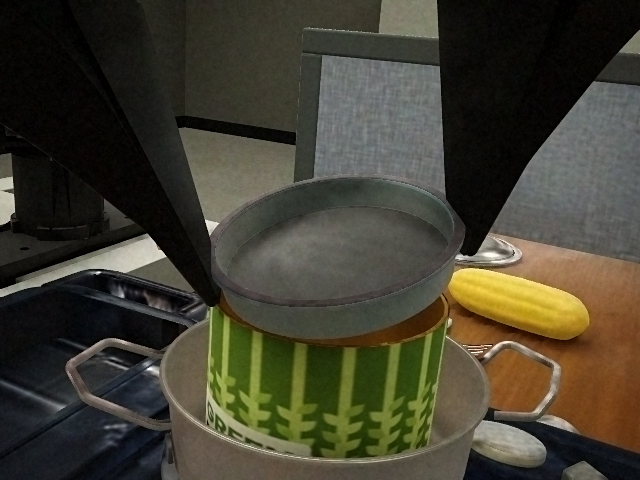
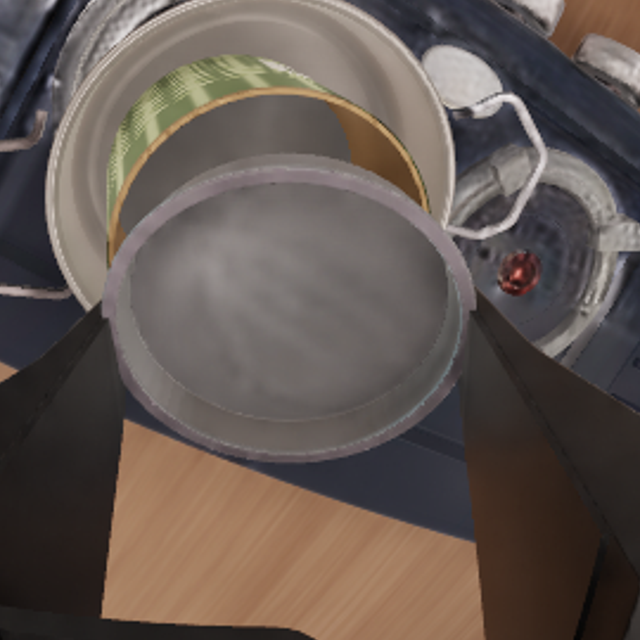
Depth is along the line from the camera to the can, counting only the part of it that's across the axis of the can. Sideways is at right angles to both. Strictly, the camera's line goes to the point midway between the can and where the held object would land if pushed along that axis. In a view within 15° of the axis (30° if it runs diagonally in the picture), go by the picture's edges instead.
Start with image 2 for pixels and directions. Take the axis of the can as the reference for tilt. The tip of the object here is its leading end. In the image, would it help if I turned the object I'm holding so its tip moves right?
No
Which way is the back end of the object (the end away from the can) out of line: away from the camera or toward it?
Away from the camera
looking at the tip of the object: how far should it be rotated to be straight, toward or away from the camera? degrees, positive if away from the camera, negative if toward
+5°
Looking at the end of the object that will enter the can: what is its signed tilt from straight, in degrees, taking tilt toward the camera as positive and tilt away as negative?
5°
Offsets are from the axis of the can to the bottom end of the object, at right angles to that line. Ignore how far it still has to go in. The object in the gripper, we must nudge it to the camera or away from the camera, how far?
To the camera, 5.3 mm.
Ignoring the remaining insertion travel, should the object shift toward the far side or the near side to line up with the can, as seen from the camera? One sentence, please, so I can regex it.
It should shift toward the near side.
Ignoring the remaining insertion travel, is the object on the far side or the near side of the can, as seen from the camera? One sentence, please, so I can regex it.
It is on the far side.
